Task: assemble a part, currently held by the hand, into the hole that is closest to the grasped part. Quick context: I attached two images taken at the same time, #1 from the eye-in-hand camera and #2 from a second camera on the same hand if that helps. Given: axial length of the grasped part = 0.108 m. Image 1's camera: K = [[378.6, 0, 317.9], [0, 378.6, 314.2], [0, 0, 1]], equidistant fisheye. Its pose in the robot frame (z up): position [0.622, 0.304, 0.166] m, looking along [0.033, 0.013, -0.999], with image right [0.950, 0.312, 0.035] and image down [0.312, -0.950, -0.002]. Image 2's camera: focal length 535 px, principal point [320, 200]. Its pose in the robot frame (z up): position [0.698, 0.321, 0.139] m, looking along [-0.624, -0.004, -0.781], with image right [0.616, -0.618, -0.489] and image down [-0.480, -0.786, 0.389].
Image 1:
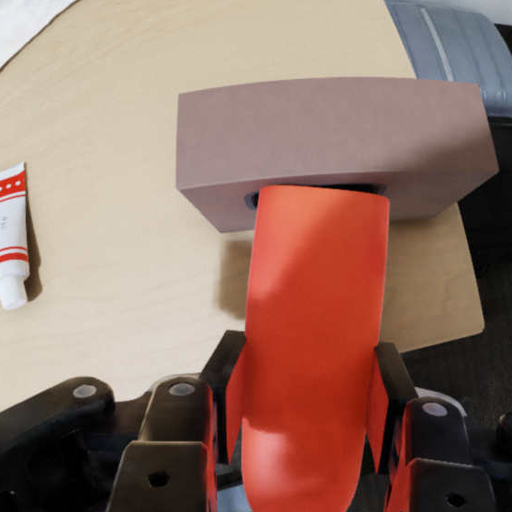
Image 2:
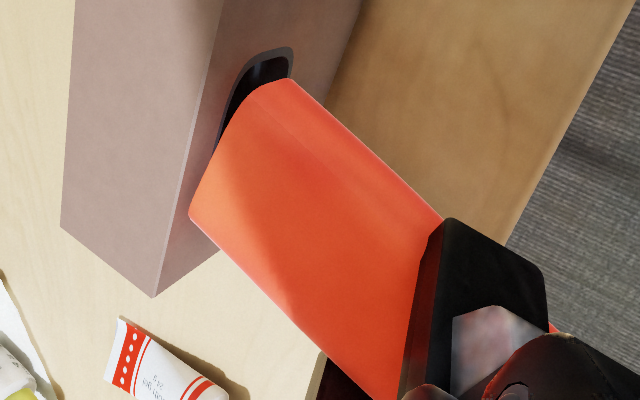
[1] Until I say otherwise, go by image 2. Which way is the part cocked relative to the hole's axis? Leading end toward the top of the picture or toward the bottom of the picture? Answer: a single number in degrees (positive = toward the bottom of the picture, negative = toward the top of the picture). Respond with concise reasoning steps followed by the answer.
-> Leading end at [237, 151]
30 mm back along its center line: [333, 242]
If it were straight, that would be at [347, 223]
The difference has a component of 23.5 px toward the bottom of the picture
At about 4.69 px/mm, that's 23.5 / 4.69 = 5.0 mm
Its tail end leans asin(5.0 / 30) = 10° that way, so its leading end points toward the top of the picture
=> -10

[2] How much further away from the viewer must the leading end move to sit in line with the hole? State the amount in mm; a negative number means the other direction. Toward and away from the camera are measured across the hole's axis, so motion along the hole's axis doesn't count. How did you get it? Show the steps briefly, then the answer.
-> Image 2: leading end at [237, 151], hole at [245, 139]
Image 1: leading end at [324, 198], hole at [315, 197]
Let g be the gap along the axis, d the offset away from image 2's camera, and s the offset downward in image 2
s ≈ 3.2 mm
In image 2 it looks -0.2 mm out along the axis: 0.91 g + 0.41 d - 0.01 s = -0.2
In image 1 it looks 2.8 mm across the axis (right is positive): -0.63 d - 0.77 s = 2.8
Solving: g = 3.6 mm, d = -8.4 mm
=> +8.4

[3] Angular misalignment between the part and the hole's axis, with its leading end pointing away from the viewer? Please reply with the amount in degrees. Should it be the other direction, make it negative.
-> -4
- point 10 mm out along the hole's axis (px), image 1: [317, 224]
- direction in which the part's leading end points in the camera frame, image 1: [0.09, -1.00, 0.05]
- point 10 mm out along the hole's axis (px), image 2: [278, 161]
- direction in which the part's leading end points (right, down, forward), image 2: [-0.72, -0.67, 0.17]
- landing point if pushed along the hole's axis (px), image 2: [225, 143]
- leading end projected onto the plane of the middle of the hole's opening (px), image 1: [323, 188]
